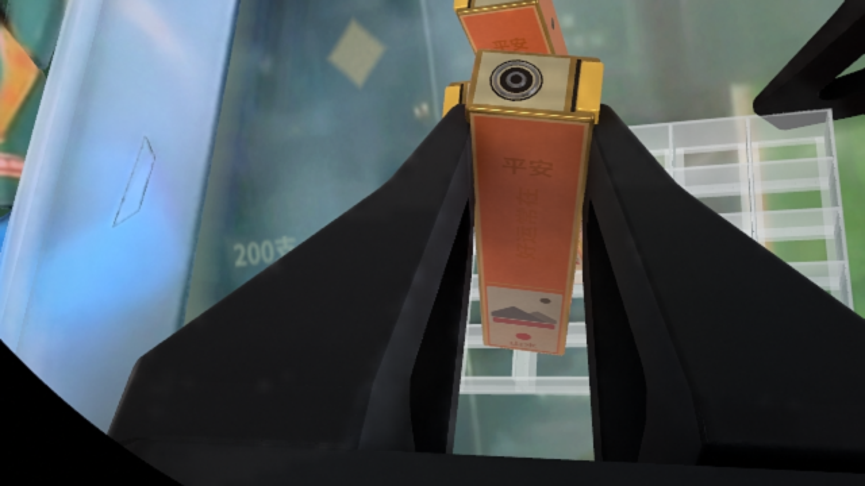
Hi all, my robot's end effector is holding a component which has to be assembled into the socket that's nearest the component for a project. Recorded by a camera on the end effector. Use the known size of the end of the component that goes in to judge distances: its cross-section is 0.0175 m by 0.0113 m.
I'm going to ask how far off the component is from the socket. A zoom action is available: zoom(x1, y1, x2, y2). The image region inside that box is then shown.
zoom(350, 160, 640, 450)
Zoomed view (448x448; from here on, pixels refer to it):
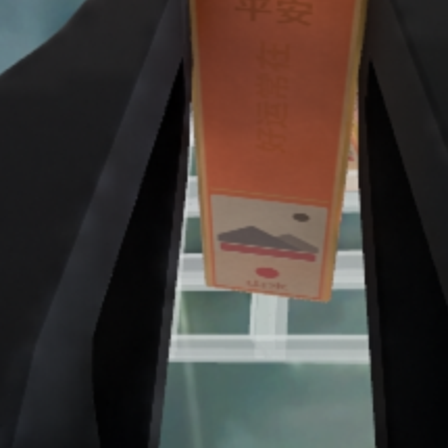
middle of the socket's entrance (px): (312, 294)
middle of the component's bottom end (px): (271, 259)
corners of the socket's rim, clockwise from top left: (258, 256), (371, 254), (370, 334), (254, 334)
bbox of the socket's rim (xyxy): [254, 254, 371, 334]
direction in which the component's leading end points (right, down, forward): [0.08, 0.50, 0.86]
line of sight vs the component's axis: 24°
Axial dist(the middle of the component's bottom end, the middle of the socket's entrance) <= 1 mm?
no
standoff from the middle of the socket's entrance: 28.7 mm
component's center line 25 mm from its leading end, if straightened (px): (227, 192)
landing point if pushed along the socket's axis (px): (311, 319)
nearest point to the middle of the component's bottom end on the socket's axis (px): (273, 231)
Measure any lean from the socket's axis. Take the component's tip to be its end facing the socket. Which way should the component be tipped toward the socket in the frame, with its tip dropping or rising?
rising
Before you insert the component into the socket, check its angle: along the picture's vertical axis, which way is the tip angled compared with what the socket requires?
Down
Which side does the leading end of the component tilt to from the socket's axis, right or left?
left
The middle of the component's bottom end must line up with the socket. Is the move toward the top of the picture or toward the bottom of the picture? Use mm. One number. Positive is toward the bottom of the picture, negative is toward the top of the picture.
-4.1
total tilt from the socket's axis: 14°
